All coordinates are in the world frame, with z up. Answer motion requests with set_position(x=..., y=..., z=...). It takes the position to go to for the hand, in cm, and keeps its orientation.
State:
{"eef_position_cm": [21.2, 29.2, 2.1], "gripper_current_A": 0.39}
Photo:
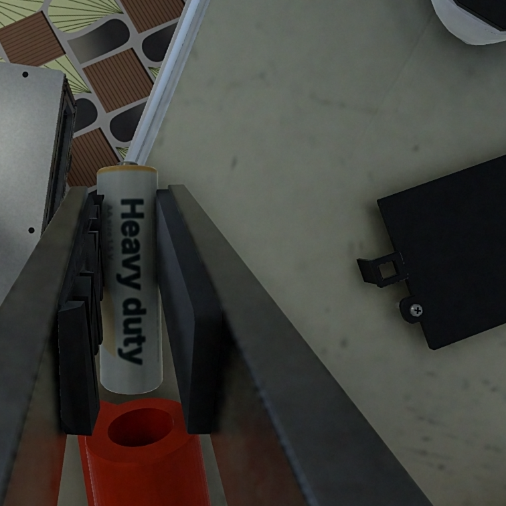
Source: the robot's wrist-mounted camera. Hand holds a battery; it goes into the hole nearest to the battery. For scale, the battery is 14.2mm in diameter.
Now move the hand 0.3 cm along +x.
set_position(x=21.5, y=29.2, z=2.1)
